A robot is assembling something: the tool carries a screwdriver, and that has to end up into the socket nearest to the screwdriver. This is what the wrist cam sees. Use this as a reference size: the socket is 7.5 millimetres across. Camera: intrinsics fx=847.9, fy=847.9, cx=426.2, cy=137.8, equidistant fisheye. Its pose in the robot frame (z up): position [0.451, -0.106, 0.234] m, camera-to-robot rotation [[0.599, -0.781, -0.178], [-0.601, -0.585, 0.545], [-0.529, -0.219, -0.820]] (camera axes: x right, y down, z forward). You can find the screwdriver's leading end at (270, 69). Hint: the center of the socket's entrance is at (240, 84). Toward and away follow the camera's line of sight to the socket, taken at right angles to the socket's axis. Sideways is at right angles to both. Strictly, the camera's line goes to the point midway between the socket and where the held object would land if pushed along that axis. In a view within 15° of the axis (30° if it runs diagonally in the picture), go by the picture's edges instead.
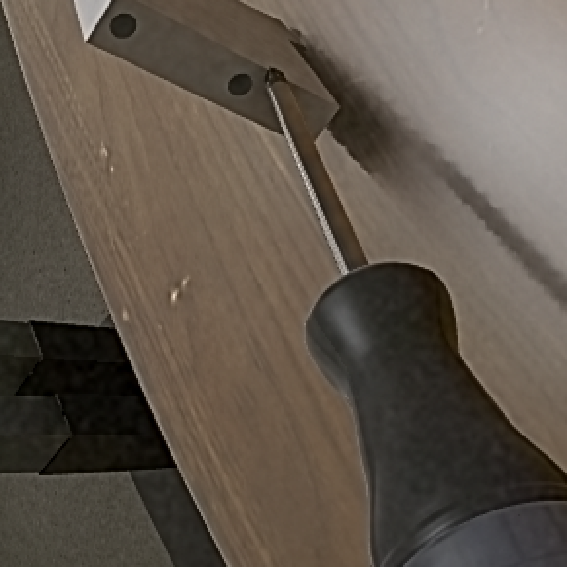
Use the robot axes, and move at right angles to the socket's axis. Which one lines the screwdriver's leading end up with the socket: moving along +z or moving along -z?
+z
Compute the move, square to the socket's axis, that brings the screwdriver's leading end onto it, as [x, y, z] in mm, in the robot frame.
[-8.4, 1.3, 5.0]
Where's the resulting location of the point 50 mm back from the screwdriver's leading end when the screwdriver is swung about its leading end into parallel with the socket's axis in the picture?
(334, 161)
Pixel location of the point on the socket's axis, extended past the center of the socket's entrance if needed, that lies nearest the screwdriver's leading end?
(240, 85)
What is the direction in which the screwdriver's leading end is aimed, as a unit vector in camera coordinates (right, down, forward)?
[-0.33, -0.50, 0.80]
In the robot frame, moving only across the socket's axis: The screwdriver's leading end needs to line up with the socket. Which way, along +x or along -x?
-x
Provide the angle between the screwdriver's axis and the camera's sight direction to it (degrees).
27 deg
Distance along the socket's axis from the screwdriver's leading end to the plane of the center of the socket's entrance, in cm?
0.04 cm
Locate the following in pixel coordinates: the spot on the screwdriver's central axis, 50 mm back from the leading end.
(307, 158)
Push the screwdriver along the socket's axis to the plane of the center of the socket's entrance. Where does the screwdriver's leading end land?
(270, 68)
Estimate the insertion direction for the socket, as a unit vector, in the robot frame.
[0.00, 0.97, -0.24]
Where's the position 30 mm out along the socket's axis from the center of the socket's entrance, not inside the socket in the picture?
(272, 138)
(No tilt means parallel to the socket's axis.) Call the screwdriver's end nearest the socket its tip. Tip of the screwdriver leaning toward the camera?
No
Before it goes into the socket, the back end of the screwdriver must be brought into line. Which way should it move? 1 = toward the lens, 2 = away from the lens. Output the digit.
2
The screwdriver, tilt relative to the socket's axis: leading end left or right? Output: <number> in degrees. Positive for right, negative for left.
6
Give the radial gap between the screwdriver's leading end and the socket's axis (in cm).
0.99 cm
